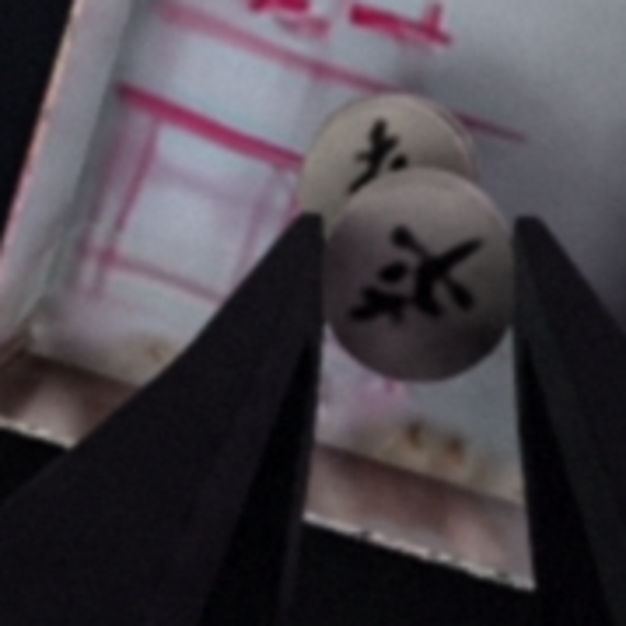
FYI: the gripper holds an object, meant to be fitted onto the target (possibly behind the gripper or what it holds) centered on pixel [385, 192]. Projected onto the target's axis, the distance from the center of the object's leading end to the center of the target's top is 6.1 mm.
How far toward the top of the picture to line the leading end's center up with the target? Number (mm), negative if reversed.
+8.1
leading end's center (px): [419, 259]
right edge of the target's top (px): [474, 193]
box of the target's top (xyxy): [297, 104, 472, 280]
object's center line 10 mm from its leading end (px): [418, 283]
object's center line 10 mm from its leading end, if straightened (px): [419, 282]
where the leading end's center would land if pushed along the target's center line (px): [420, 247]
